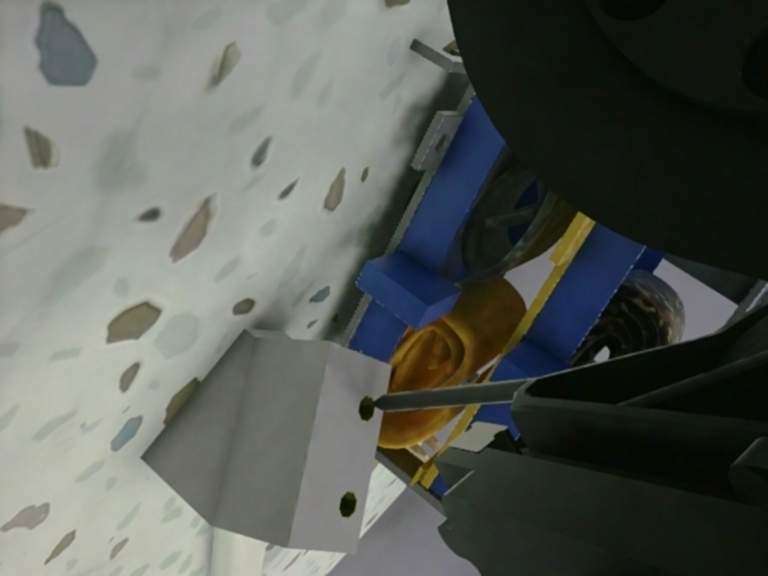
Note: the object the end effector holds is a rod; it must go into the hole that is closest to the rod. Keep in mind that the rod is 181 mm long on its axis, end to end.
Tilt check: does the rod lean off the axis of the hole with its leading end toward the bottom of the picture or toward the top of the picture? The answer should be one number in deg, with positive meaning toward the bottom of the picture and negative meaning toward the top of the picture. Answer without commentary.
7
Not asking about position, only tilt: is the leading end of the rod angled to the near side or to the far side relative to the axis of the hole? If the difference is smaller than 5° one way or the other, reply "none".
far side
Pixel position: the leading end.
[374, 403]
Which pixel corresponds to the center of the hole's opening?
[366, 408]
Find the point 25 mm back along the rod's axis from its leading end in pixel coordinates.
[415, 400]
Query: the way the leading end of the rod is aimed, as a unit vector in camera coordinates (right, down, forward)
[-0.58, 0.17, 0.79]
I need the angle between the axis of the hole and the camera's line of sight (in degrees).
50°
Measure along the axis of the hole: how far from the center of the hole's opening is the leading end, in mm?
3.7 mm
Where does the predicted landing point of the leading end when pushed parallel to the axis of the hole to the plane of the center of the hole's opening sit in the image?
[367, 403]
